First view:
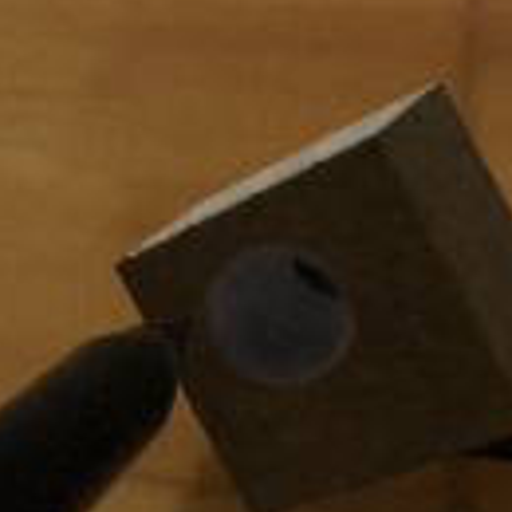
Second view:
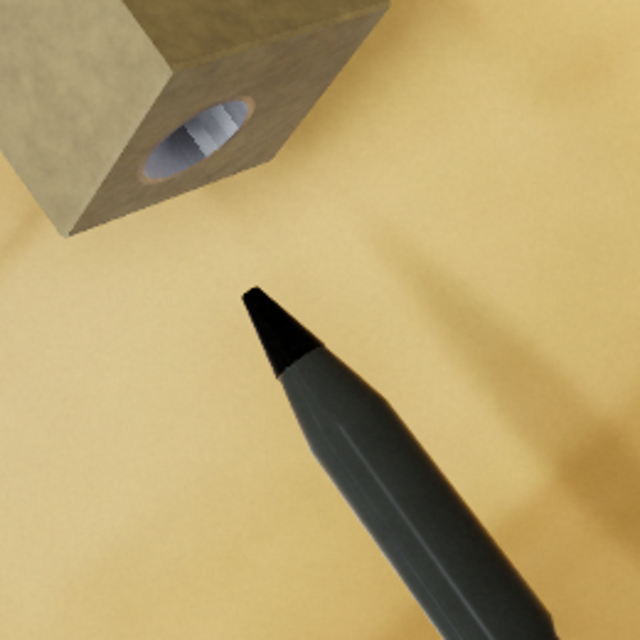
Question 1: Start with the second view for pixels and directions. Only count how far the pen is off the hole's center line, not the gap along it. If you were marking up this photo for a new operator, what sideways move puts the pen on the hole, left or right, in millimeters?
Right, 5.0 mm
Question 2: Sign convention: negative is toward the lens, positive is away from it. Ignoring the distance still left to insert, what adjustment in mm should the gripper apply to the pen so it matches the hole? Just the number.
2.7
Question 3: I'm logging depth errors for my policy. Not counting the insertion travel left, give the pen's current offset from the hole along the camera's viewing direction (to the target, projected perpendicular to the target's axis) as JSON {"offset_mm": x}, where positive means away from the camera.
{"offset_mm": -2.7}
